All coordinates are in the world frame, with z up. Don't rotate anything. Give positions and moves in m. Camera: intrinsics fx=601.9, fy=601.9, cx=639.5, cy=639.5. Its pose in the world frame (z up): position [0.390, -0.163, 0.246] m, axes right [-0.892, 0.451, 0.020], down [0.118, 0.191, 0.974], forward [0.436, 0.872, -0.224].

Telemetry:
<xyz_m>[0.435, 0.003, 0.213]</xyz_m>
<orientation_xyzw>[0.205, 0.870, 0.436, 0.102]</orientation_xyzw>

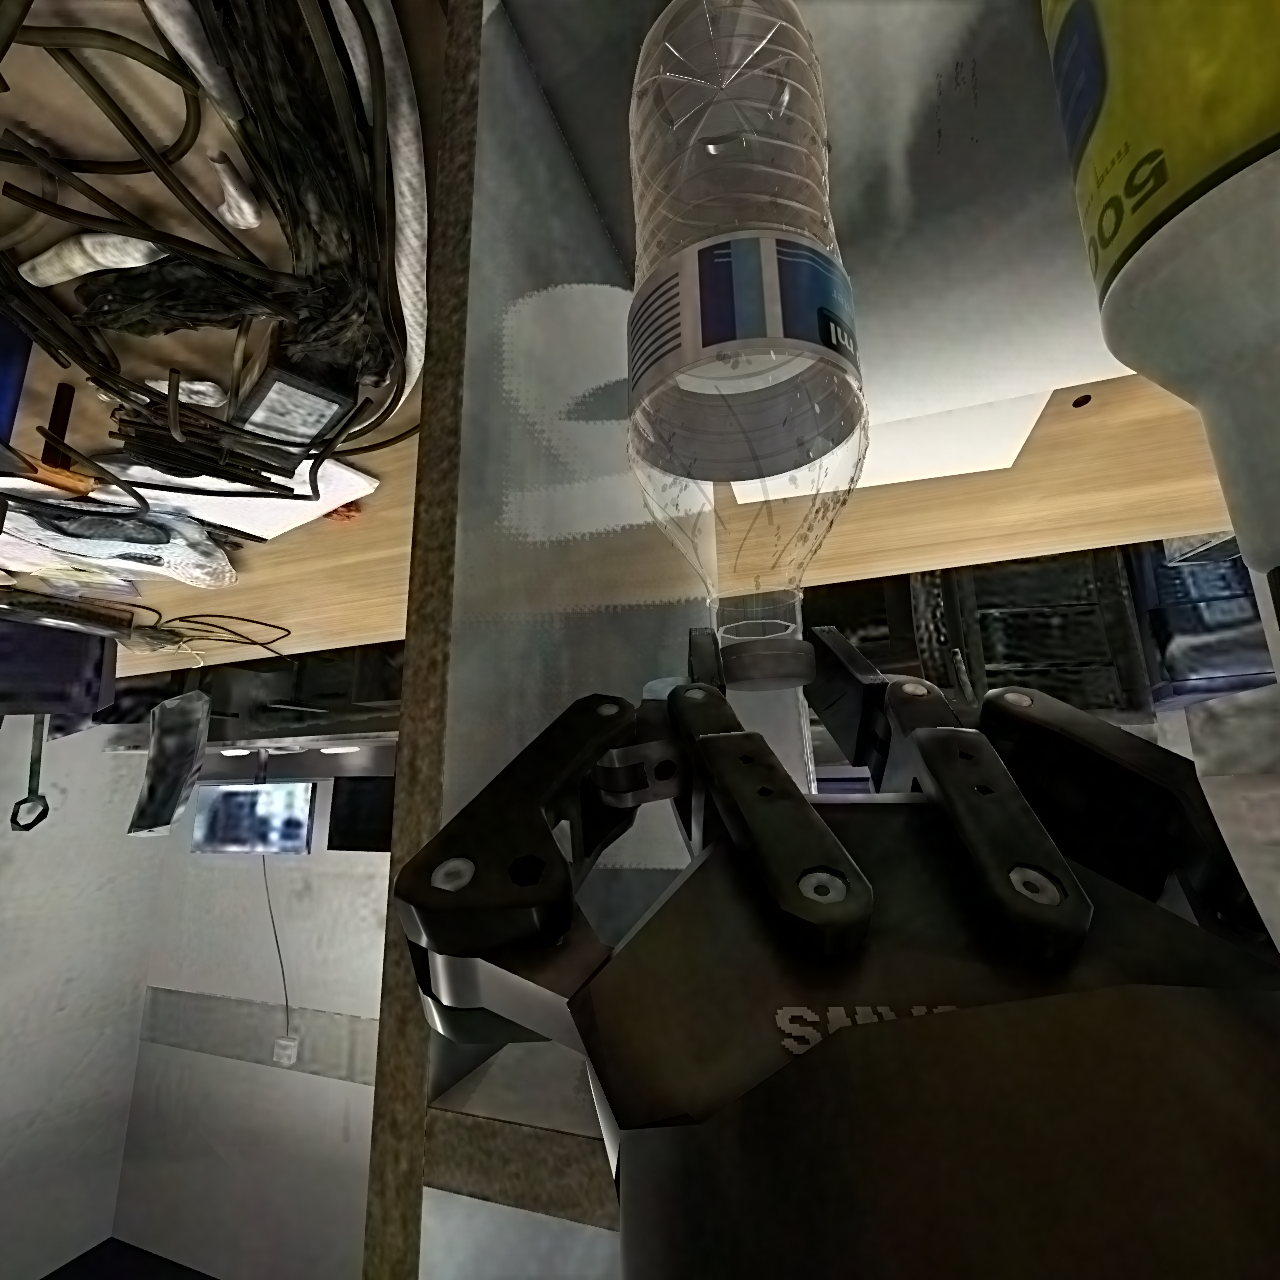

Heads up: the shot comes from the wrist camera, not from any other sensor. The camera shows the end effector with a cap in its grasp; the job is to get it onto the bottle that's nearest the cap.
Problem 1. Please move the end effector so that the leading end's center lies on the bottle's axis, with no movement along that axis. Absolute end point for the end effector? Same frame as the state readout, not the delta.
[0.435, -0.003, 0.213]
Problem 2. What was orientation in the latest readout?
[0.205, 0.870, 0.436, 0.102]
